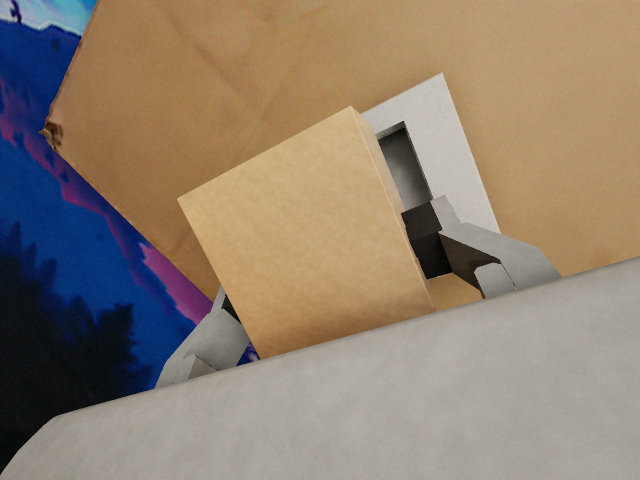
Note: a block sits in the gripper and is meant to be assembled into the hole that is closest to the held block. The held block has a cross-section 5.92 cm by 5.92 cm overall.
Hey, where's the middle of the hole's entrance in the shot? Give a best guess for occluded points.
(367, 205)
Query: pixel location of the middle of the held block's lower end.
(336, 214)
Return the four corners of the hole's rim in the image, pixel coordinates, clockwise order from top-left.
(292, 173), (403, 120), (449, 240), (336, 278)
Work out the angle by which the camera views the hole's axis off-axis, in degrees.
9°
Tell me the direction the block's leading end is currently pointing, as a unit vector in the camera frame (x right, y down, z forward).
[0.24, -0.26, 0.93]
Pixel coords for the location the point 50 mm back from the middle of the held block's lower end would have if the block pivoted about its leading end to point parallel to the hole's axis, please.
(302, 233)
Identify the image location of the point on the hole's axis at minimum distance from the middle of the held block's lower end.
(363, 208)
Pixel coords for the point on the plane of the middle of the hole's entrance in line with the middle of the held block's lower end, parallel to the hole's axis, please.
(342, 210)
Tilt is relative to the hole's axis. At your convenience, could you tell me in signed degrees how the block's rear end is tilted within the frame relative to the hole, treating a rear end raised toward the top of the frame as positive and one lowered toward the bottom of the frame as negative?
-3°
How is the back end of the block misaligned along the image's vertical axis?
Tilted down
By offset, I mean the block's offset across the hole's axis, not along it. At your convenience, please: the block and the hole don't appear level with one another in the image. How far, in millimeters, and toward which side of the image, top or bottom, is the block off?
Toward the bottom, 3.0 mm
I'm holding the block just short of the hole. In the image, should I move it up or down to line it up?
up
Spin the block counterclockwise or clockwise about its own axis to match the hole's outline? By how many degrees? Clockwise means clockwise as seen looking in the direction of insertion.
0°
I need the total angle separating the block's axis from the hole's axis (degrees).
4°
